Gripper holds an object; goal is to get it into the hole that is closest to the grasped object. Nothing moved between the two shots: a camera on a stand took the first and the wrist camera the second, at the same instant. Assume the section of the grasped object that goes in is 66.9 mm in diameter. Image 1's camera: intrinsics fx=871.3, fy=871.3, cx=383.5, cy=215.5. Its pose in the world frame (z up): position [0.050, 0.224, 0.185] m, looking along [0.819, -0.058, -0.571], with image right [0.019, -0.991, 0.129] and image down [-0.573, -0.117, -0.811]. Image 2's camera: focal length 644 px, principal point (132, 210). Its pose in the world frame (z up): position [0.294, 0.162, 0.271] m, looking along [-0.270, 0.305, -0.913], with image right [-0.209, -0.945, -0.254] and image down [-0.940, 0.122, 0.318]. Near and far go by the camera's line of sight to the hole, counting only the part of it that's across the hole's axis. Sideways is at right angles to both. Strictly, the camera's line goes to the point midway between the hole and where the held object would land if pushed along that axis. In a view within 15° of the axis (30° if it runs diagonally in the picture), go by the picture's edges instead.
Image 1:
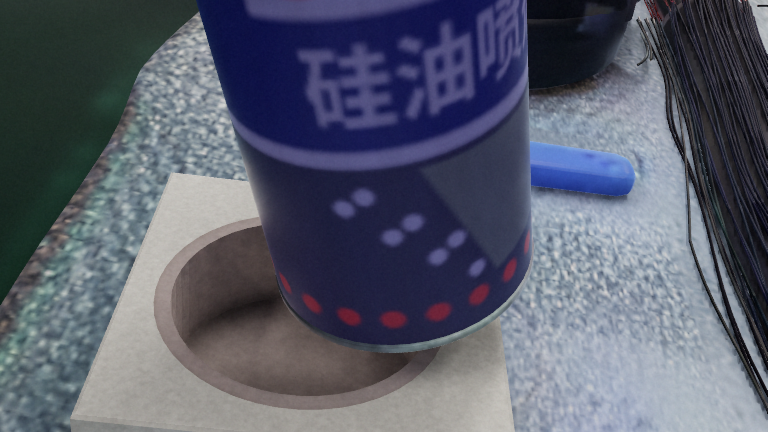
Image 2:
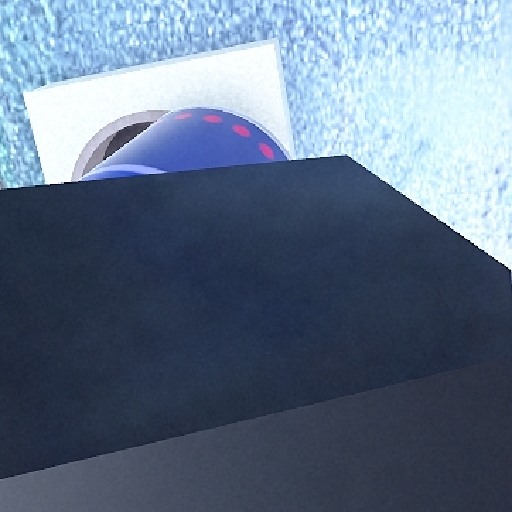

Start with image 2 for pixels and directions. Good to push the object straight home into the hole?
No. Tilt the object's back end 7° right and 14° to the near side, pivoting on its leading end. Shift the object 15.1 mm left and 20.5 mm to the far side. Then guide it straight in.
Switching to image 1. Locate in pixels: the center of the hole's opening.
(303, 299)
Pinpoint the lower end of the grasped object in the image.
(403, 255)
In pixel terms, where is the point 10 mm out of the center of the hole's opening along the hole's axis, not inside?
(306, 269)
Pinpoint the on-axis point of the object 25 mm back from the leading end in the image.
(392, 180)
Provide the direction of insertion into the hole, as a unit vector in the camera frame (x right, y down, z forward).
[-0.13, 0.81, 0.57]
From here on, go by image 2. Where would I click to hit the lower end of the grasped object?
(213, 192)
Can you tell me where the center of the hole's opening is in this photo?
(159, 205)
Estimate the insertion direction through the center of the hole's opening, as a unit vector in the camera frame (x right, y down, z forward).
[0.25, -0.32, 0.91]
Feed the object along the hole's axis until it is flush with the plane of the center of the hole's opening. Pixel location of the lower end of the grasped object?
(218, 182)
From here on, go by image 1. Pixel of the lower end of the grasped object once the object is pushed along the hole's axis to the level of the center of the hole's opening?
(396, 294)
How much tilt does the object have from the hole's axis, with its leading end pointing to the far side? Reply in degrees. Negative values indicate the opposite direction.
7
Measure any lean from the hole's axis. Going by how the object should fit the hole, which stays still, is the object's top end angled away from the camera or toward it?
The top end is angled 7 degrees toward the camera.
